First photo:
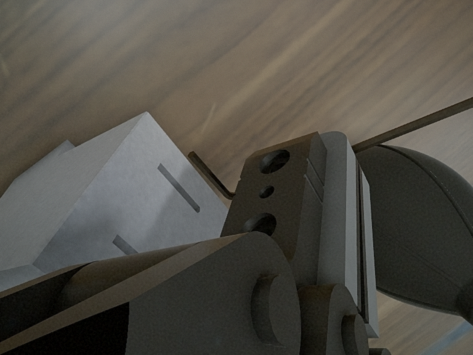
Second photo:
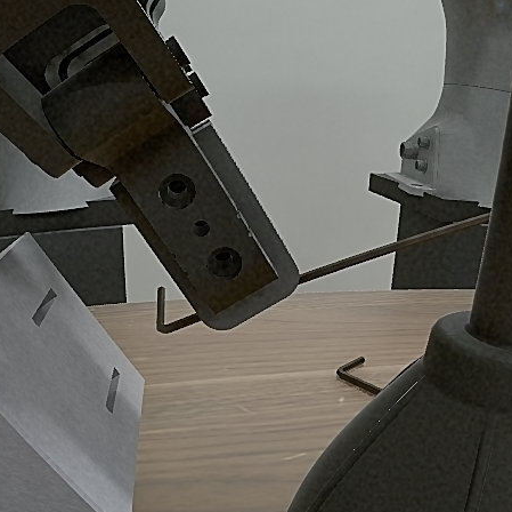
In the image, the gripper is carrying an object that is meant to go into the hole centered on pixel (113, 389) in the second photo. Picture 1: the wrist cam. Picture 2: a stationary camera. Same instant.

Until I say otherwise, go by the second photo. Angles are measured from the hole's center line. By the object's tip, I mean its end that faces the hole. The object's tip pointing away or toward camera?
toward

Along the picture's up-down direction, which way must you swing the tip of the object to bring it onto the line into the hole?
Downward

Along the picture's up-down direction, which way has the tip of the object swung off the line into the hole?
Upward

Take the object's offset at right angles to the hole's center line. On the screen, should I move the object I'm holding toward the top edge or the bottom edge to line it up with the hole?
bottom

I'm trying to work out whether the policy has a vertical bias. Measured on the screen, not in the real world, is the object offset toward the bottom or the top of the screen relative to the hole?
Top

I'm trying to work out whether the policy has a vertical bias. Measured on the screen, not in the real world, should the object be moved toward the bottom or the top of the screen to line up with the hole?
Bottom
